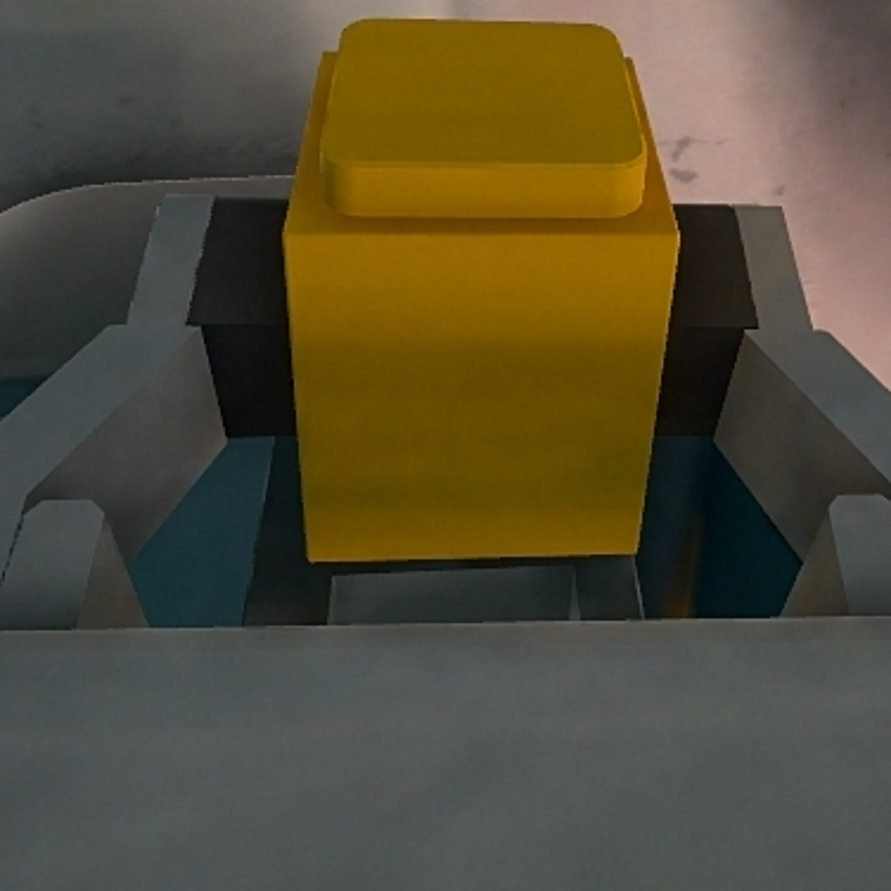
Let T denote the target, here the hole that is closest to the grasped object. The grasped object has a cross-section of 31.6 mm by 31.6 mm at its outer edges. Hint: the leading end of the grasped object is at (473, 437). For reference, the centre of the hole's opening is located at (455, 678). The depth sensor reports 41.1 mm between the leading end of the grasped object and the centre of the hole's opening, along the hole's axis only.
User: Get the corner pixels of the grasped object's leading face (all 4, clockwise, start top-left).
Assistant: (336, 340), (604, 339), (637, 554), (306, 563)
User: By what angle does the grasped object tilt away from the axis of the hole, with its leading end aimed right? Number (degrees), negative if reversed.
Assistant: -1
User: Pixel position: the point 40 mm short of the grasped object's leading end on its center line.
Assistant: (482, 115)
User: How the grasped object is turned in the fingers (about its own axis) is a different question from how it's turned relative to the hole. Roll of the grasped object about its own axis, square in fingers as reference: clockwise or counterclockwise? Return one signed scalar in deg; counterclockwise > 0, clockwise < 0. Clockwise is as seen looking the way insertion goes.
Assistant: 1
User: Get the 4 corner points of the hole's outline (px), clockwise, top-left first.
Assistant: (332, 575), (573, 565), (600, 799), (309, 819)
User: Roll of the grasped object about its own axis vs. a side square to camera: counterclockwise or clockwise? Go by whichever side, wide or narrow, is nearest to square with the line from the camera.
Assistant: counterclockwise
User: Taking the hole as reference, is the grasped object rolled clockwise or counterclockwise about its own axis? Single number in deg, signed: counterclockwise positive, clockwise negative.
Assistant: -1
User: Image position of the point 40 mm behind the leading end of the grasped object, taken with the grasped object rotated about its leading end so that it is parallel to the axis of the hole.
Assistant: (477, 114)
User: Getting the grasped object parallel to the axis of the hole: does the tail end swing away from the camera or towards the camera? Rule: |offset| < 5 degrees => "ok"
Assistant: ok
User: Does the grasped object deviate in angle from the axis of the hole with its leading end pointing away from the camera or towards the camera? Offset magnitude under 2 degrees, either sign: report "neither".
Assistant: neither
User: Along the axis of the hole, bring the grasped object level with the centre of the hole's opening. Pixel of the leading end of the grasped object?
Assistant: (470, 675)
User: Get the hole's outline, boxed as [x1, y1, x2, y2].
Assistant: [309, 565, 600, 819]
